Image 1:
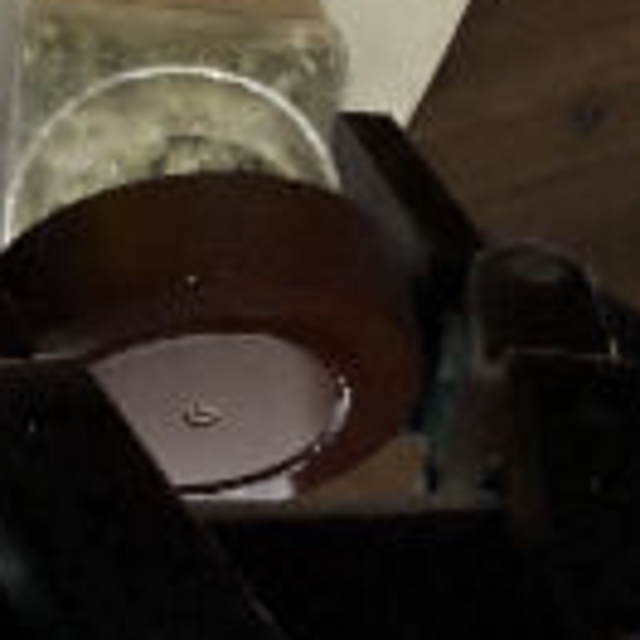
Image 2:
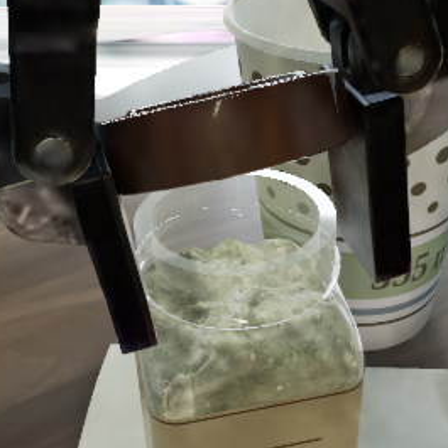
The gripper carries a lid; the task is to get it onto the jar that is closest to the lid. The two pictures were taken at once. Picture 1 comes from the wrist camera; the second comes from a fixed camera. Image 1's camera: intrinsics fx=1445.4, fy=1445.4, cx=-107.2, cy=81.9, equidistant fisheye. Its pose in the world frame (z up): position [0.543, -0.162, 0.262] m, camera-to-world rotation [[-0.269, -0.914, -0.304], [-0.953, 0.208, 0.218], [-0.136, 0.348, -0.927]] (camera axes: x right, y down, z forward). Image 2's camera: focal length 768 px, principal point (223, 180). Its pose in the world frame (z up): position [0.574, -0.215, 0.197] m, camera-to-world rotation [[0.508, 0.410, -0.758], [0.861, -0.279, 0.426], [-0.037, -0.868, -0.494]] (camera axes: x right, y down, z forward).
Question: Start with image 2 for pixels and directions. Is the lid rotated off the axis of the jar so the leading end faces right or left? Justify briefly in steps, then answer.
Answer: Leading end at (232, 162)
10 mm back along its center line: (219, 107)
If it were straight, that would be at (230, 111)
The difference has a component of 11.0 px left
At about 5.72 px/mm, that's 11.0 / 5.72 = 1.9 mm
Its back end leans asin(1.9 / 10) = 11° that way, so its leading end points right
Answer: right
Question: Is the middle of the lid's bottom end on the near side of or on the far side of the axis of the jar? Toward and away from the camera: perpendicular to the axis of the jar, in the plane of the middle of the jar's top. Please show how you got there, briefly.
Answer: Image 2: leading end at (232, 162), jar at (234, 215)
Image 1: leading end at (189, 314), jar at (179, 268)
Let g be the gap along the axis, d the offset away from image 2's camera, and s the offset to the right in image 2
s ≈ -0.2 mm
In image 2 it looks 9.5 mm out along the axis: 0.85 g + 0.53 d = 9.5
In image 1 it looks 4.7 mm out along the axis: 0.47 g + 0.81 d - 0.36 s = 4.7
Solving: g = 11.9 mm, d = -1.2 mm
Answer: near side
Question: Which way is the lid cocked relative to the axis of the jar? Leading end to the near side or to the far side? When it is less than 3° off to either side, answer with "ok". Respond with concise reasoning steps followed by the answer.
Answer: If it were straight, the lid would be seen about 62° from end-on
It's seen about 84° from end-on
Its back end leans 84 - 62 = 22° to the far side, so its leading end points to the near side
Answer: near side
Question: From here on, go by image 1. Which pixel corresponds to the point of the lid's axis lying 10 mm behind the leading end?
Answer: (199, 395)
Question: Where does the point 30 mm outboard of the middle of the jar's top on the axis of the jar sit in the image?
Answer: (192, 420)
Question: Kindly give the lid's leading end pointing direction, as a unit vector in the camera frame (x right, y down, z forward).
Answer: [0.03, -0.70, 0.71]
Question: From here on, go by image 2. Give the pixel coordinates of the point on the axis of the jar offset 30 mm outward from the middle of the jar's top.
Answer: (229, 65)
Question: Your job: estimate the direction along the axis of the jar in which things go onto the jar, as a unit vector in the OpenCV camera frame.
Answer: [0.04, 0.87, 0.49]
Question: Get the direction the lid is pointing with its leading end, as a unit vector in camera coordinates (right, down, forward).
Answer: [0.23, 0.97, 0.12]
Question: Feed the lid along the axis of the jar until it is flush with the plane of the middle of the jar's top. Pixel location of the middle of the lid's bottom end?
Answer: (234, 218)
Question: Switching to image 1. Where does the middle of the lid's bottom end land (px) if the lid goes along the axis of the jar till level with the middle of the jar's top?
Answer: (184, 260)
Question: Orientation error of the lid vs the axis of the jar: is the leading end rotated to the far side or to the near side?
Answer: near side
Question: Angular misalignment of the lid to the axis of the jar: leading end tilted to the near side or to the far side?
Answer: near side
